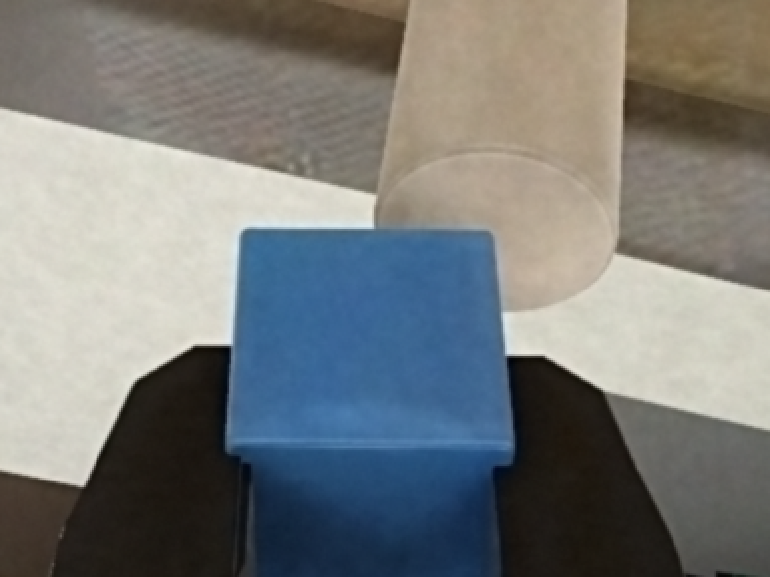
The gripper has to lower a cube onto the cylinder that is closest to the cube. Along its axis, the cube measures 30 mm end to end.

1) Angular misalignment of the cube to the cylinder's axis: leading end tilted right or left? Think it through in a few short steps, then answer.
Leading end at (364, 319)
20 mm back along its center line: (365, 459)
If it were straight, that would be at (339, 466)
The difference has a component of 25.7 px right
At about 9.71 px/mm, that's 25.7 / 9.71 = 2.6 mm
Its back end leans asin(2.6 / 20) = 7° that way, so its leading end points left
Final answer: left

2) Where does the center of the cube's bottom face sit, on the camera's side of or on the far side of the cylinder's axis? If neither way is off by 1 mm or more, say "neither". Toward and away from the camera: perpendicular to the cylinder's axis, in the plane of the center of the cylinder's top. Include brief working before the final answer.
Leading end at (364, 319), cylinder at (493, 237)
Gap along the axis ≈ 20.1 mm
Pushed straight on, it lands at (385, 191)
Its miss has a component of 32.1 px towards the camera
Scale that way ≈ 5.71 px/mm
Offset = 32.1 / 5.71 = 5.6 mm
Final answer: camera's side

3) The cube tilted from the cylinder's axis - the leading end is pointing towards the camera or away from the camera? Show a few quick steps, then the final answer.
If it were straight, the cube would be seen about 51° from end-on
It's seen about 46° from end-on
Its back end leans 51 - 46 = 5° towards the camera, so its leading end points away from the camera
Final answer: away

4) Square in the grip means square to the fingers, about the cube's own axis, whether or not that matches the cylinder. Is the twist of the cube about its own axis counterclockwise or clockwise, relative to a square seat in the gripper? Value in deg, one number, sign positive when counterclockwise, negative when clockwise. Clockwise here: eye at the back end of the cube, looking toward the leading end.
0

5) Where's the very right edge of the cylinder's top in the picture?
(616, 254)

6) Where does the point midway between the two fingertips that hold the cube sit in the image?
(364, 438)

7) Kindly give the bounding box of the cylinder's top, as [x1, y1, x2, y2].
[373, 149, 617, 316]

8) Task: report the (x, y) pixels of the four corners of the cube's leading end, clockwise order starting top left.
(238, 224), (495, 226), (476, 405), (246, 402)

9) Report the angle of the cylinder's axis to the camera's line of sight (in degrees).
47°

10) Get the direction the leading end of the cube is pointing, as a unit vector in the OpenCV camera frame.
[0.01, -0.69, 0.72]

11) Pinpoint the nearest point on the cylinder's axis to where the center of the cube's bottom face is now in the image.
(479, 367)
